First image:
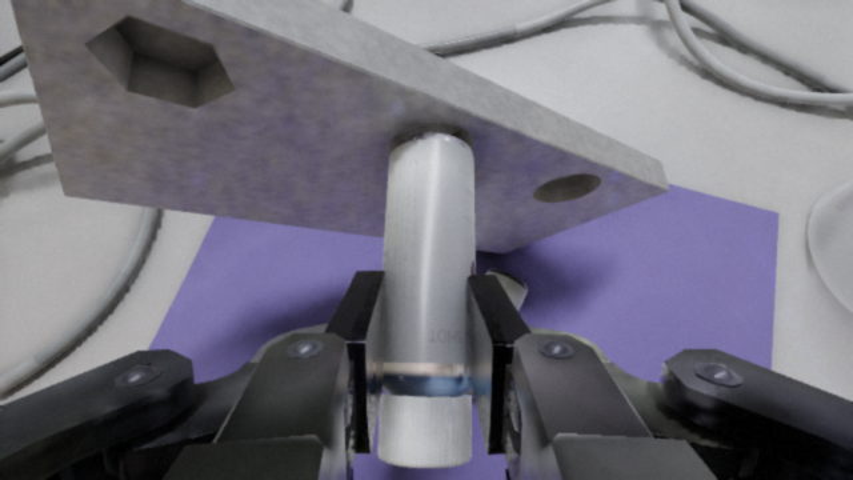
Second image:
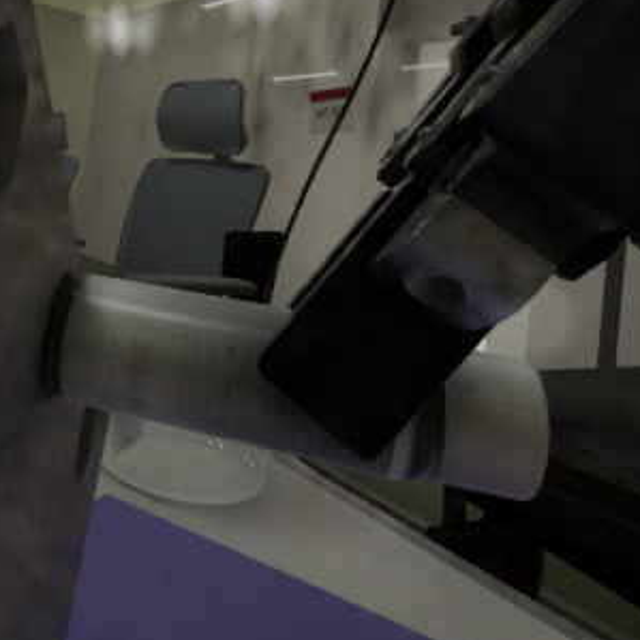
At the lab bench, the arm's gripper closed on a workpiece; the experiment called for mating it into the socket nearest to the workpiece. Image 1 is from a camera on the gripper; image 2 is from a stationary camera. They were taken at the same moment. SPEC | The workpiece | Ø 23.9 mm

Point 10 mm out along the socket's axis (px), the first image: (433, 179)
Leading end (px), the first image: (431, 152)
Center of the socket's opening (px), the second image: (58, 335)
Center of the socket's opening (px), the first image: (430, 148)
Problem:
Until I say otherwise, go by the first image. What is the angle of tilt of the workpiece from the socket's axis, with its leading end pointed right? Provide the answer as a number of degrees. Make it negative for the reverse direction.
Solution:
6.5
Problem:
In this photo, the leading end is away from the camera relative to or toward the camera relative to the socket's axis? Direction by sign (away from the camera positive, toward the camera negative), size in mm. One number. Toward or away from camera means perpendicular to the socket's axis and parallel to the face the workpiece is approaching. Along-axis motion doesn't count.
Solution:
-0.6
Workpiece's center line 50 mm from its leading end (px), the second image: (341, 390)
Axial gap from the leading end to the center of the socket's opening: 1.8 mm
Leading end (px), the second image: (68, 333)
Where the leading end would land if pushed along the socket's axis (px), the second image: (58, 331)
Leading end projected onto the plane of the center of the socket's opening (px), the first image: (431, 147)
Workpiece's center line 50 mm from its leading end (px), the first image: (427, 332)
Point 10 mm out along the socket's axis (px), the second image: (108, 344)
